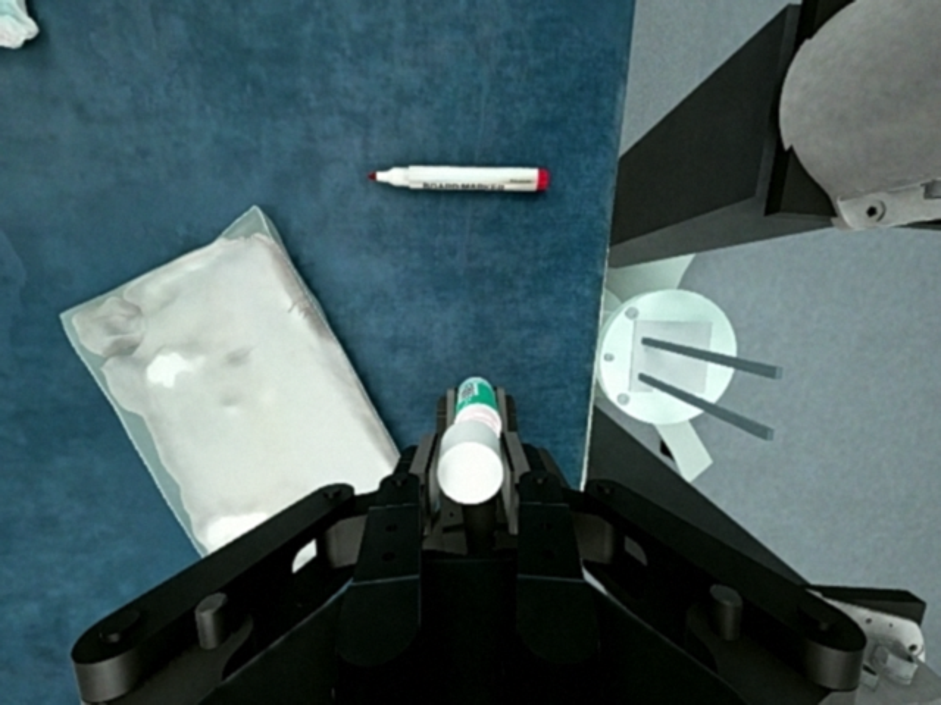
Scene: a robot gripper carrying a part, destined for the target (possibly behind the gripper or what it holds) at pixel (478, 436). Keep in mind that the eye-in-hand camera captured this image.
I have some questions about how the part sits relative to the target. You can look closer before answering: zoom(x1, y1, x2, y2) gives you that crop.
zoom(390, 350, 540, 500)
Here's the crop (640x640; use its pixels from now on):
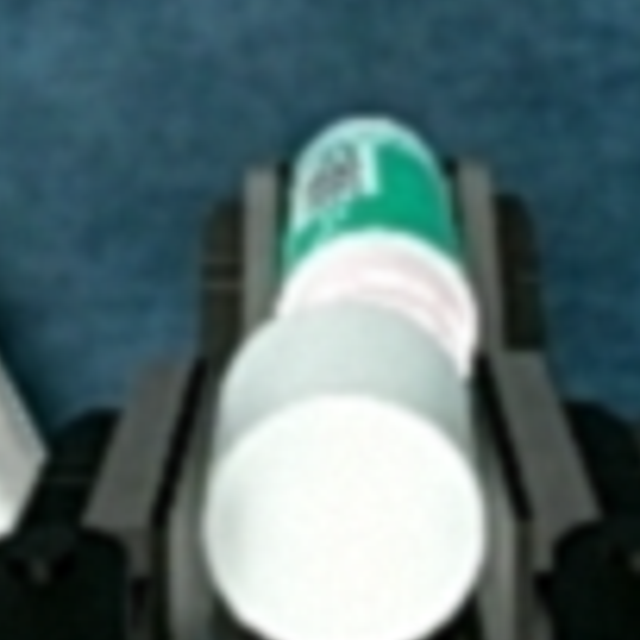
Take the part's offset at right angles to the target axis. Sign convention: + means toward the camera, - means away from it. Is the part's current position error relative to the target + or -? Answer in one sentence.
The error is +.
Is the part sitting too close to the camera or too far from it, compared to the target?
Too close
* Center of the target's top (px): (379, 373)
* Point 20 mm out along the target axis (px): (385, 442)
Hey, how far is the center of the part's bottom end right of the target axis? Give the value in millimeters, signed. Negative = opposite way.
-4
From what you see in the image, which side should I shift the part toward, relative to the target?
The right
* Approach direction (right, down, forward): [-0.01, -0.15, 0.99]
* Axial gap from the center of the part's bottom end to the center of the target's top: 24 mm
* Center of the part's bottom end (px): (344, 417)
